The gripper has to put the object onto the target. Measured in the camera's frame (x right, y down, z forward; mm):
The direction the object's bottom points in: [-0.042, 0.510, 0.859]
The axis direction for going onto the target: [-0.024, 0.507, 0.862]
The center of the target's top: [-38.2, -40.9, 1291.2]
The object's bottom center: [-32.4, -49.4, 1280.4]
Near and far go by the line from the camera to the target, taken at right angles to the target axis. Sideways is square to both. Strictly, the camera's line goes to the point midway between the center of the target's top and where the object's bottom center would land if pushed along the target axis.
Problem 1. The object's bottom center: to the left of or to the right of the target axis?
Right
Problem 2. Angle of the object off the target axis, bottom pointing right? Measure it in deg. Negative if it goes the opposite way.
-1
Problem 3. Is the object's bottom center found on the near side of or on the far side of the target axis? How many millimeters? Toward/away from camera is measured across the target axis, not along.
1.8 mm to the far side
